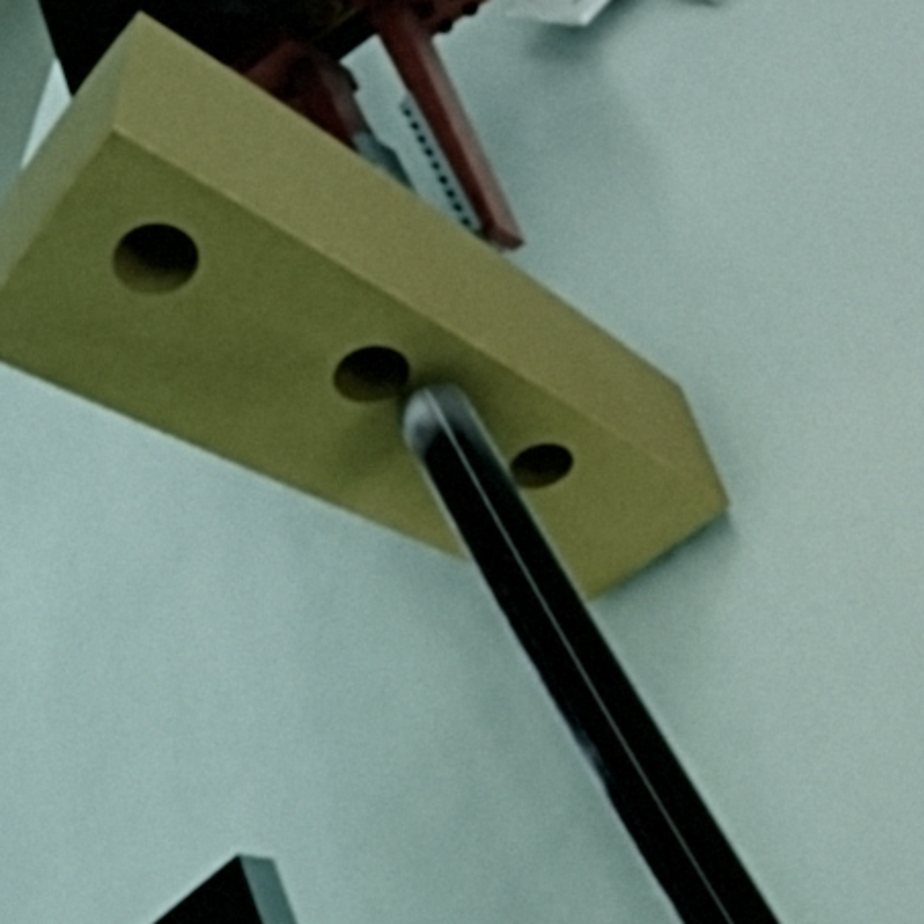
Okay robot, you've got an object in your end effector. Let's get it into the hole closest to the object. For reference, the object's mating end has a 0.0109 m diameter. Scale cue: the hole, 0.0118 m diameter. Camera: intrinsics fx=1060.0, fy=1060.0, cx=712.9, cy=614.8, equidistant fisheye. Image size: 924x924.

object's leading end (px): x=428, y=404
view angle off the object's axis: 52 degrees
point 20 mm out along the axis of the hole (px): x=388, y=473
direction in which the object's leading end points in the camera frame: [-0.51, -0.78, 0.35]
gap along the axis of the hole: 4 mm
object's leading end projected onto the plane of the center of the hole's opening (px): x=424, y=388
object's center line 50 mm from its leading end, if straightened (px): x=493, y=685
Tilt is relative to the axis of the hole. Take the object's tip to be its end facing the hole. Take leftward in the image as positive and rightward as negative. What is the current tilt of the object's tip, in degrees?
13°
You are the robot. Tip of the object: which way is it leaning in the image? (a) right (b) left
b
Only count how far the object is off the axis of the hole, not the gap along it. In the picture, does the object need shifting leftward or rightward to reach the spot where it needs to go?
It needs shifting leftward.
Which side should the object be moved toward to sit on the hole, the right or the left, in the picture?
left
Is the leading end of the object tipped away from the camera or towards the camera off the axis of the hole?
towards
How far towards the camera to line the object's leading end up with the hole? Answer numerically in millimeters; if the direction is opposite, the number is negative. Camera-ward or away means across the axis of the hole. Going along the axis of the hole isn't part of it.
+5
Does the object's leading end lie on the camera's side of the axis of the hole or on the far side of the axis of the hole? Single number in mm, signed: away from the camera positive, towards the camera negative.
+5
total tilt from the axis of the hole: 14 degrees
